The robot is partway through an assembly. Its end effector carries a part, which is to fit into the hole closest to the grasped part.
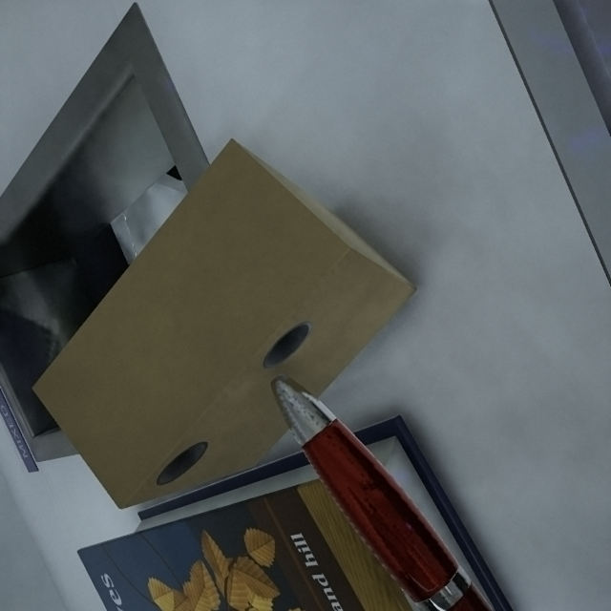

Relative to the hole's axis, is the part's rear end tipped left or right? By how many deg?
Left, 5°
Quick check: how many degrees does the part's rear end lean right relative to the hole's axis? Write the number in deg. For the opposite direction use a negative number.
-5
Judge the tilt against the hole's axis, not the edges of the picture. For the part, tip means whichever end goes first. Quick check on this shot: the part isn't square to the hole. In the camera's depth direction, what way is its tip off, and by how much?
Toward the camera, 9°
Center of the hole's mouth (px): (288, 345)
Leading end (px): (276, 378)
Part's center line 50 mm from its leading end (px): (426, 569)
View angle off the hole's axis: 72°
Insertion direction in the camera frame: [-0.66, -0.67, 0.34]
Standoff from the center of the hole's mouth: 3.7 mm
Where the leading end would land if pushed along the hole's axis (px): (265, 366)
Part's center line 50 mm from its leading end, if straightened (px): (444, 561)
